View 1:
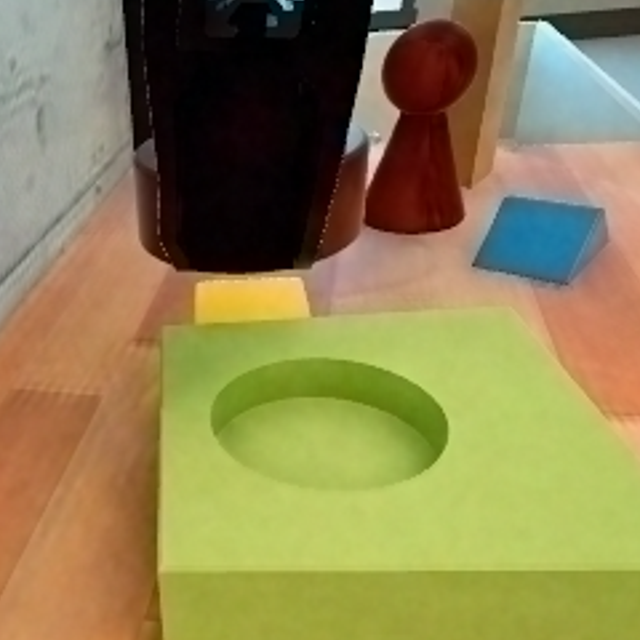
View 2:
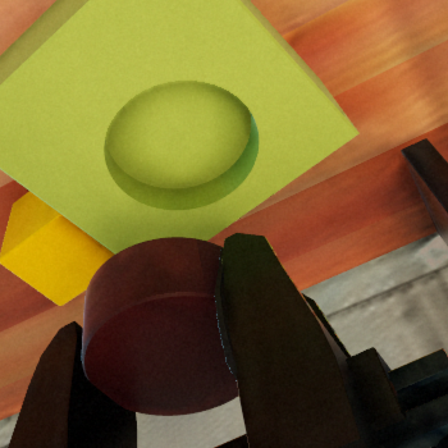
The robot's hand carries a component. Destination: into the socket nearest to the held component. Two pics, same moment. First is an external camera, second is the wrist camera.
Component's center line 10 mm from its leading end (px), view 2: x=174, y=334
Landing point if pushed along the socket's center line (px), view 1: x=246, y=366
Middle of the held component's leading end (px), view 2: x=170, y=298
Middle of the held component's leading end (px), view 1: x=246, y=230
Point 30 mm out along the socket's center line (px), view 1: x=335, y=268
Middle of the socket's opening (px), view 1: x=324, y=416
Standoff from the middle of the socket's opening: 30 mm

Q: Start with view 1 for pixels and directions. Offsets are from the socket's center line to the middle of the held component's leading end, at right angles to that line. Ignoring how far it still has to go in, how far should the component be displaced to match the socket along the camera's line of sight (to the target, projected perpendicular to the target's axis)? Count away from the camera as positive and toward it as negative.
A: -17 mm

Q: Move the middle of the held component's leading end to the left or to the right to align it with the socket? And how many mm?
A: 15 mm right
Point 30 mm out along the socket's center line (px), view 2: x=196, y=226

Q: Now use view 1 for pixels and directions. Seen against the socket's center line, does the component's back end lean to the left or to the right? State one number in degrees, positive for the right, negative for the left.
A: -1
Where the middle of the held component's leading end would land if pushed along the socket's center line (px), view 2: x=161, y=214
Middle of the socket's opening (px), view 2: x=181, y=149

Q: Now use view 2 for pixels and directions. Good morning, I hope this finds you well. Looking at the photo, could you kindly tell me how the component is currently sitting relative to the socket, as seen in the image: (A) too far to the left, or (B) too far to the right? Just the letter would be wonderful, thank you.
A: A
